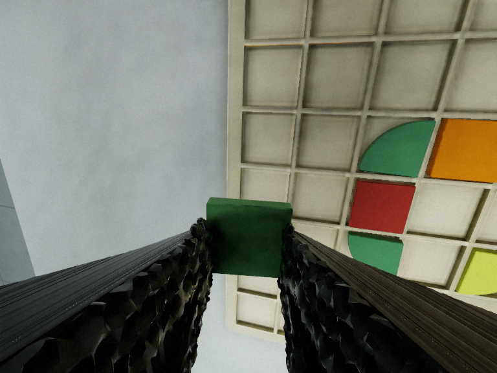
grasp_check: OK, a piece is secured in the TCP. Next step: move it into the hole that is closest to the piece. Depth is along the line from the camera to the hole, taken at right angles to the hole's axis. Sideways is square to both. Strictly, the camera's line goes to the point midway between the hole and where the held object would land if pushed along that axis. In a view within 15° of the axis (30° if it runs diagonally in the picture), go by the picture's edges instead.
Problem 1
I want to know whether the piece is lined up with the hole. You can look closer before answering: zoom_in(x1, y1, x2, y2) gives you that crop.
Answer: zoom_in(140, 80, 350, 290)
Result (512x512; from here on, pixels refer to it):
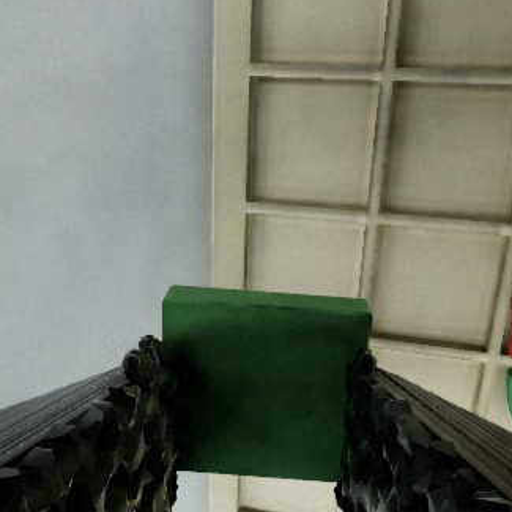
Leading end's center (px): x=262, y=377
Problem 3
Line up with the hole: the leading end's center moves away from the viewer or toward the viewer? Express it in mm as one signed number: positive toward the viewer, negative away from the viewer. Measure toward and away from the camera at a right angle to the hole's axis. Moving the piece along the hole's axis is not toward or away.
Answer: -6.3
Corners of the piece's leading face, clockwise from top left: x=168, y=283, x=368, y=298, x=345, y=461, x=167, y=448
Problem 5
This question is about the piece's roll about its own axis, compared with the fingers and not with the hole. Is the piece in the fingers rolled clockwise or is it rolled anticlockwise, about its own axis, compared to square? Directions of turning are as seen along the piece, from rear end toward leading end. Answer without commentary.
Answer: Clockwise
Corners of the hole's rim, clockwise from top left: x=244, y=211, x=366, y=222, x=354, y=336, x=241, y=321
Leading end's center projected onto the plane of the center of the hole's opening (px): x=320, y=256
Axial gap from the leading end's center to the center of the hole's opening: 54.8 mm
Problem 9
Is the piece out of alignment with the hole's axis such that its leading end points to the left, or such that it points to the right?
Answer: Left
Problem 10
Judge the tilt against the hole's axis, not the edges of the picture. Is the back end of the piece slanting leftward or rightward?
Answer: It slants rightward.
